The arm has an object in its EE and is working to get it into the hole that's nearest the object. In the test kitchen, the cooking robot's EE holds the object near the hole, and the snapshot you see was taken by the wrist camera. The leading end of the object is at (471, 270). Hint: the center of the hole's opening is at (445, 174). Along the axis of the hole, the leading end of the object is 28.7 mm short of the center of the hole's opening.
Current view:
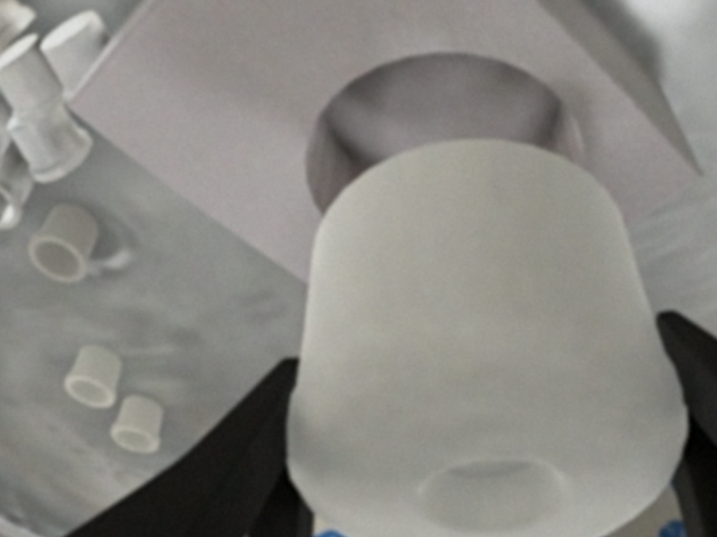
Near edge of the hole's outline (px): (436, 52)
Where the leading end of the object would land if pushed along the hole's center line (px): (464, 172)
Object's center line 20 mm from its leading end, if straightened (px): (478, 357)
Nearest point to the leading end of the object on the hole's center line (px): (449, 272)
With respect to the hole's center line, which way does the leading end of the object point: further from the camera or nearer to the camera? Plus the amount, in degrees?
Further, 4°
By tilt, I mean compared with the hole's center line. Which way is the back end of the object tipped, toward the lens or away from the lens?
Toward the lens
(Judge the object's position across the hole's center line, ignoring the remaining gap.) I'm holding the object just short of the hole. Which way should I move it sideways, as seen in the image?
Left.
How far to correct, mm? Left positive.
4 mm
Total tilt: 4°
